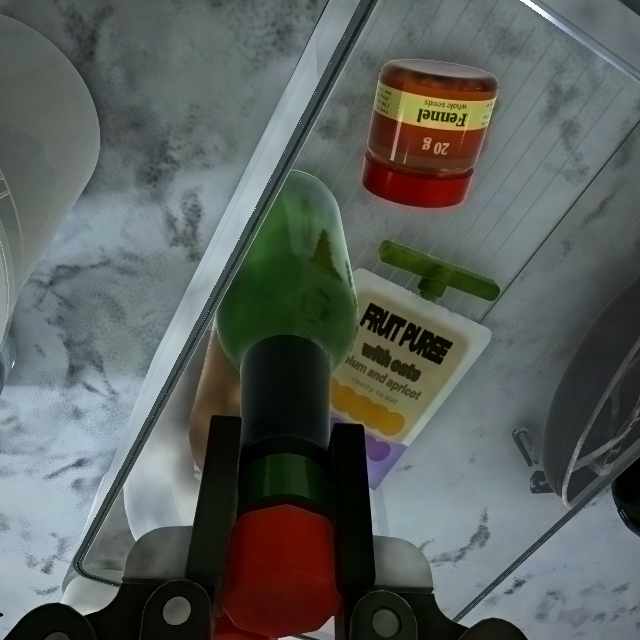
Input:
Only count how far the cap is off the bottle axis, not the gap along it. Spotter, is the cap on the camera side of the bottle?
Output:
No
